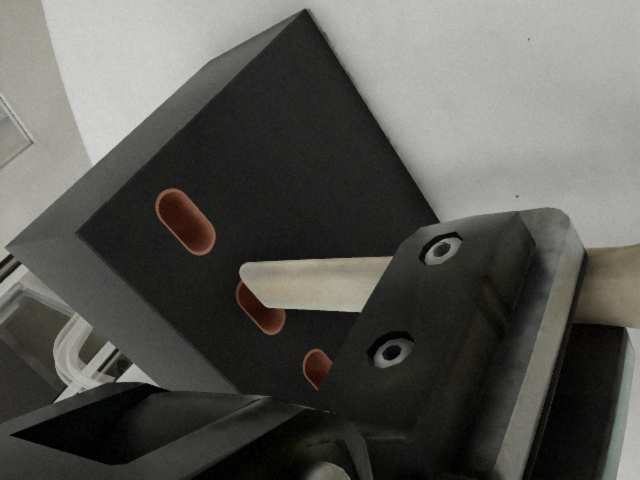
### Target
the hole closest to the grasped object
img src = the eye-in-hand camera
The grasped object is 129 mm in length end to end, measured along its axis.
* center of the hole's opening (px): (261,305)
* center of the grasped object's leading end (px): (256,285)
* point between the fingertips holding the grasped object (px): (529,280)
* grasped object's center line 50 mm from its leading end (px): (437,287)
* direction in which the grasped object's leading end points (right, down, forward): [-0.67, 0.05, 0.74]
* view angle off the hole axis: 37°
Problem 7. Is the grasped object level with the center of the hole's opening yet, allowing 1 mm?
no
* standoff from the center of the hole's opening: 5.0 mm
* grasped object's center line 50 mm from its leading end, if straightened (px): (438,282)
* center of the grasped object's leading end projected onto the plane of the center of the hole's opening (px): (244,285)
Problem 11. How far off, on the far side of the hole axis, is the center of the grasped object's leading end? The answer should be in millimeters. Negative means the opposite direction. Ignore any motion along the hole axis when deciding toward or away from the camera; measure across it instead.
-5.2
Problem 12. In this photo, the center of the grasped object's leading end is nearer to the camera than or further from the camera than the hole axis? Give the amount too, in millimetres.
nearer, 5.2 mm
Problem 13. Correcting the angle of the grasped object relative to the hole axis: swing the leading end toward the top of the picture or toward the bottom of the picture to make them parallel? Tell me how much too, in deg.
down, 1°
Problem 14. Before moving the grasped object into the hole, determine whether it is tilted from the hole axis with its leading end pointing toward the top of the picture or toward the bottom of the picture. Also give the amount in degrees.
up, 1°
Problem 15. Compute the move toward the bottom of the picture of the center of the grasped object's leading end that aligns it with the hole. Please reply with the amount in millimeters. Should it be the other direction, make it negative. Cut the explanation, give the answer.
4.7
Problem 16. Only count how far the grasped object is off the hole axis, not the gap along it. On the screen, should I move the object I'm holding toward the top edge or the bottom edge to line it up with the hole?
bottom
